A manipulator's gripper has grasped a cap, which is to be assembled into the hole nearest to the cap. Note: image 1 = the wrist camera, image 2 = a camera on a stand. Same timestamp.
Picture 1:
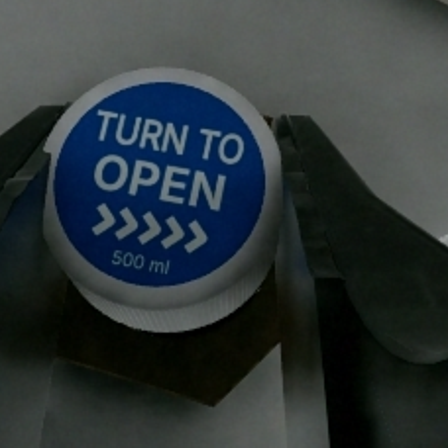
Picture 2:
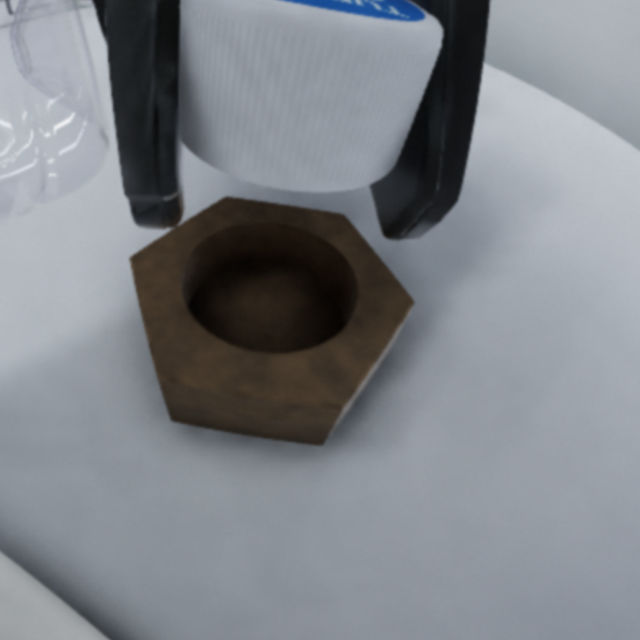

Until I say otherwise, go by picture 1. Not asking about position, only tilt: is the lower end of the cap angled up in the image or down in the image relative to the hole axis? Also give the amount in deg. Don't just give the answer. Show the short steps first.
Lower end at (168,217)
10 mm back along its center line: (163,198)
If it were straight, that would be at (165,208)
The difference has a component of 9.8 px up in the image
At about 8.07 px/mm, that's 9.8 / 8.07 = 1.2 mm
Its rear end leans asin(1.2 / 10) = 7° that way, so its lower end points down in the image
Answer: down, 7 deg
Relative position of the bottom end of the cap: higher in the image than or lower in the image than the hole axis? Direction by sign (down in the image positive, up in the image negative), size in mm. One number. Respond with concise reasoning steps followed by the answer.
Lower end at (168,217), hole at (175,236)
Gap along the axis ≈ 29.4 mm
Pushed straight in, it lands at (175,238)
Its miss has a component of 2.6 px down in the image
Scale that way ≈ 6.32 px/mm
Offset = 2.6 / 6.32 = 0.4 mm
Answer: 0.4
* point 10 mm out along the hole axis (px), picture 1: (173,229)
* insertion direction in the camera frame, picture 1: [-0.01, 0.26, 0.96]
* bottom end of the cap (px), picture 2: (289,119)
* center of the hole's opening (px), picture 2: (270,277)
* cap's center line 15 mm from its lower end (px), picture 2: (310,12)
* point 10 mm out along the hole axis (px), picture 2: (276,234)
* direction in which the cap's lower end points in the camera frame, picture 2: [-0.15, 0.60, 0.78]
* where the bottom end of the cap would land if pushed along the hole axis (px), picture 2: (269,276)
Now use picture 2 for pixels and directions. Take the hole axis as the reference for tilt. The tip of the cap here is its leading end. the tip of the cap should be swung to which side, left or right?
right
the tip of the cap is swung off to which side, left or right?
left
